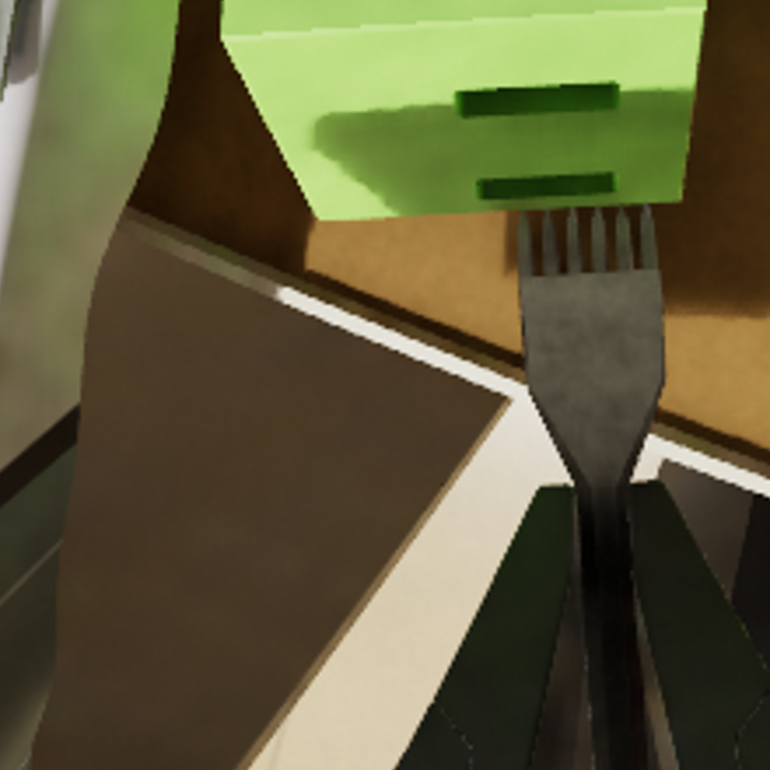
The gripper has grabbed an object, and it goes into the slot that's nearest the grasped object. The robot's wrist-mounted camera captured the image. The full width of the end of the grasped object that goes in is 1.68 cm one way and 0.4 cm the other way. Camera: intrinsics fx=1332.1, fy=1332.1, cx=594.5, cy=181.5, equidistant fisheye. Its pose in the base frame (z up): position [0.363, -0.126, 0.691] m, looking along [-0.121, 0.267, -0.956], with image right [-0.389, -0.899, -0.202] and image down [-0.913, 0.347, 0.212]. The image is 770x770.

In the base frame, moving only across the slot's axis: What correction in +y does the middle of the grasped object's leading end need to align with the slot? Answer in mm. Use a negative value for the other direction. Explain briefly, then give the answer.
Move right ≈ -5.0 mm, along [-0.35, -0.91, -0.24]
Move away from the camera ≈ 0.6 mm, along [-0.47, 0.38, -0.80]
y: -5.0 × -0.91 + 0.6 × 0.38 = 4.8 mm
Final answer: 4.8

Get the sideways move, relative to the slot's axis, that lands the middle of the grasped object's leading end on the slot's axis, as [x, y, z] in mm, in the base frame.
[1.4, 4.8, 0.7]

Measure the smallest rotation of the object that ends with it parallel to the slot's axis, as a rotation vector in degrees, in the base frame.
[6, 17, 4]

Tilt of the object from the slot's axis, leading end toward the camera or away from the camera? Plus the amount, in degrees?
Toward, 18°
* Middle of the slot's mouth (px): [537, 100]
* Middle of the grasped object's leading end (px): [584, 206]
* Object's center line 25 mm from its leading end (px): [597, 416]
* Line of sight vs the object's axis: 86°
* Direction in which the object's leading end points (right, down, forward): [-0.06, -0.99, 0.08]
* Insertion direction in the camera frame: [-0.06, -0.92, 0.39]
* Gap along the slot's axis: 14.6 mm
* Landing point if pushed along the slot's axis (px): [578, 95]
